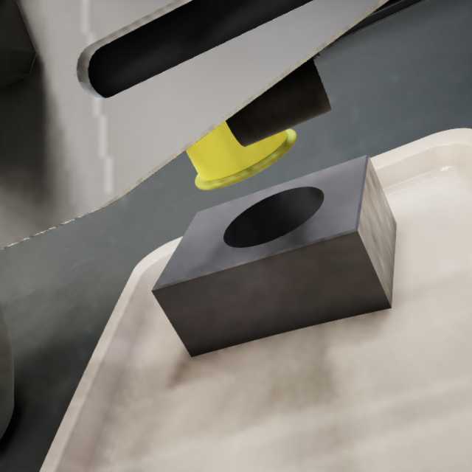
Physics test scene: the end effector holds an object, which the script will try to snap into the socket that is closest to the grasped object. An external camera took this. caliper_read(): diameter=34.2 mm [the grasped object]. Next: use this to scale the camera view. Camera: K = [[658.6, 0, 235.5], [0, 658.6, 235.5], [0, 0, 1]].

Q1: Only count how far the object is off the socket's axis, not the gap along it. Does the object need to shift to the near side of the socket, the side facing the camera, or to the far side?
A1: far
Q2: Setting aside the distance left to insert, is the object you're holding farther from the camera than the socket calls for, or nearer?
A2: Nearer
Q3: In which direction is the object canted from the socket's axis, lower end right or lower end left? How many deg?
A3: Right, 1°
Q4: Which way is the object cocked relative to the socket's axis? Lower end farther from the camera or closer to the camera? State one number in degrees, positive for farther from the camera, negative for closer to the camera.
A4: -1
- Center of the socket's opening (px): (272, 215)
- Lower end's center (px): (246, 160)
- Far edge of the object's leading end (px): (240, 148)
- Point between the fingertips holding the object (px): (213, 77)
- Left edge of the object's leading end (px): (196, 186)
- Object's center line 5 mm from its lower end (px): (239, 146)
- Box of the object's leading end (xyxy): [196, 132, 297, 191]
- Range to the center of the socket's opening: 21.1 cm
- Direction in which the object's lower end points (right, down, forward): [0.45, 0.82, 0.36]
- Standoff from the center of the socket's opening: 21.1 mm
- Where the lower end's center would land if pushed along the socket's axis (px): (274, 218)
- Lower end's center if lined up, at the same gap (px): (244, 158)
